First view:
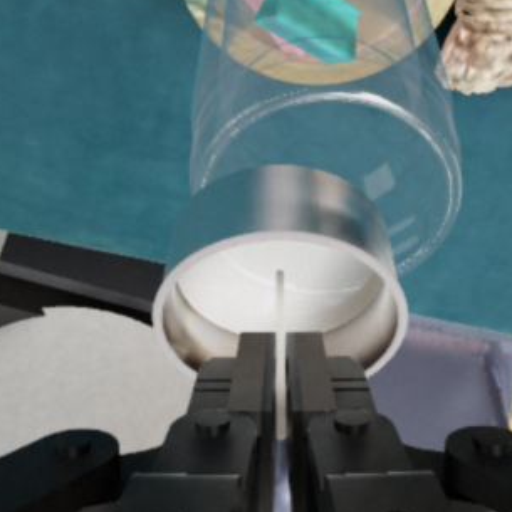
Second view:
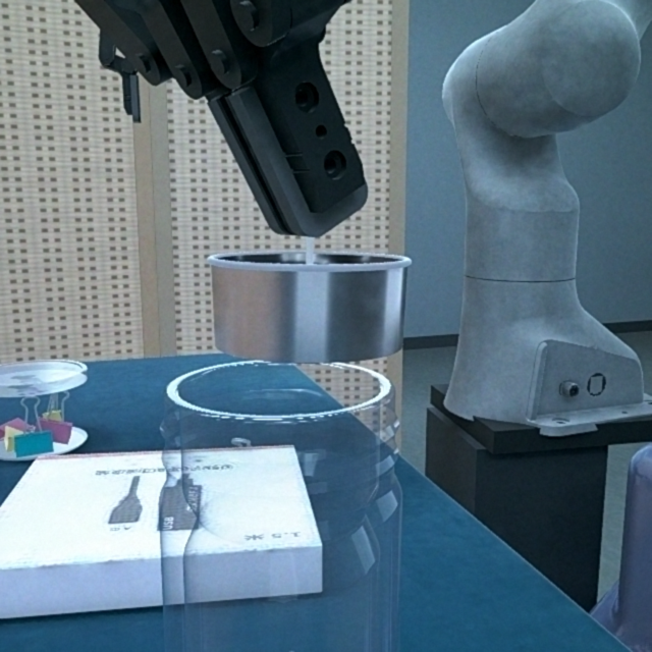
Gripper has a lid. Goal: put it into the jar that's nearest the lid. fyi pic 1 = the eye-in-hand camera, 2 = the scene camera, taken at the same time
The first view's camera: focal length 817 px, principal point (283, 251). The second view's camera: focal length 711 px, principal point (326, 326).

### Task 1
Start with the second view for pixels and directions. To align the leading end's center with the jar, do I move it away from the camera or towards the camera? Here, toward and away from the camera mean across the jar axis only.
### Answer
away

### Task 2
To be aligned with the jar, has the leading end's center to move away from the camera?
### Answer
yes

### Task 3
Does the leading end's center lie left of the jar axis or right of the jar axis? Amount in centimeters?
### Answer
right, 0.8 cm

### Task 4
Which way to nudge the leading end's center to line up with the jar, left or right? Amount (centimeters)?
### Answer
left, 0.8 cm

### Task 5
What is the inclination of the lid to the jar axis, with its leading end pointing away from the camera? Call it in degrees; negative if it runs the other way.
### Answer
-0.9

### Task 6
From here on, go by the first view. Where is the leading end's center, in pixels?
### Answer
(279, 250)

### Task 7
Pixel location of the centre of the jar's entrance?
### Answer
(326, 204)

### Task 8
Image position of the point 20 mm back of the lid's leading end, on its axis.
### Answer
(280, 319)

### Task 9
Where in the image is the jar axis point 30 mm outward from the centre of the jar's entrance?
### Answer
(332, 300)

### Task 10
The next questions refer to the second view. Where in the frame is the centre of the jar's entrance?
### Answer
(280, 384)

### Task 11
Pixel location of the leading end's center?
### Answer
(309, 343)

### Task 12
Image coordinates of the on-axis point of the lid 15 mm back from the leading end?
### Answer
(309, 285)

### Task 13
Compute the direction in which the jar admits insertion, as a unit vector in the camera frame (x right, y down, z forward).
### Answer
[0.00, 0.98, 0.18]

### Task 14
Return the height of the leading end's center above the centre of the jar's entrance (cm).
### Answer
1.3 cm

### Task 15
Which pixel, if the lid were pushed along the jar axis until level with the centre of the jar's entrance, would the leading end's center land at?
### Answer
(309, 391)

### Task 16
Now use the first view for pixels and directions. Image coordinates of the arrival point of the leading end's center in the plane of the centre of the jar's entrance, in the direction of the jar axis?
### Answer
(279, 212)

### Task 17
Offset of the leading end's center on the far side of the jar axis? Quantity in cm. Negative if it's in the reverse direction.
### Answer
0.2

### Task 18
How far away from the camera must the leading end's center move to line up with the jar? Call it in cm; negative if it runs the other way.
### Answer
-0.2

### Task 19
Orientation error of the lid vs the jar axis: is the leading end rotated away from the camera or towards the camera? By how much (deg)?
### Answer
towards, 1.1 deg

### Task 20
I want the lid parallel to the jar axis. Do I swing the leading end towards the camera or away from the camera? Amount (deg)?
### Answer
away, 1.1 deg
